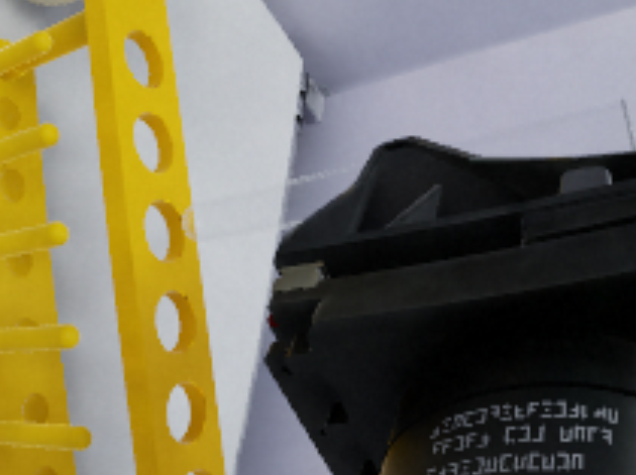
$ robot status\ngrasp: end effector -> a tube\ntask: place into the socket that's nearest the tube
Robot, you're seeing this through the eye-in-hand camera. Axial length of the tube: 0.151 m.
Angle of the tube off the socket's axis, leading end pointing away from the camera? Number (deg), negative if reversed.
0.5

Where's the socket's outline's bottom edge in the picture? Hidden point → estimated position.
(171, 262)

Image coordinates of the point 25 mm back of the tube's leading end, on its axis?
(245, 213)

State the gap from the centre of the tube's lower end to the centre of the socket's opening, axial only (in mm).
2.9 mm

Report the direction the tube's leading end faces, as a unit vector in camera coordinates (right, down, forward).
[-0.78, 0.22, 0.59]

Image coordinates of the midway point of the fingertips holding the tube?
(432, 167)

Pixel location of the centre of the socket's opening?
(165, 231)

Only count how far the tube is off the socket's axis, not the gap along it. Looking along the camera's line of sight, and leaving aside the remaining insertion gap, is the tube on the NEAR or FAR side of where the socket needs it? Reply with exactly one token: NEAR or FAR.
FAR

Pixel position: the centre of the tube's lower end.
(186, 225)

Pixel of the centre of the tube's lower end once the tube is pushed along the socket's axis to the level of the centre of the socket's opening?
(179, 226)

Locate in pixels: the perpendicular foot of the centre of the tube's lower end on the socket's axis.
(172, 229)

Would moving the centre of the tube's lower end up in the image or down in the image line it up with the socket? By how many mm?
Down, 0.6 mm
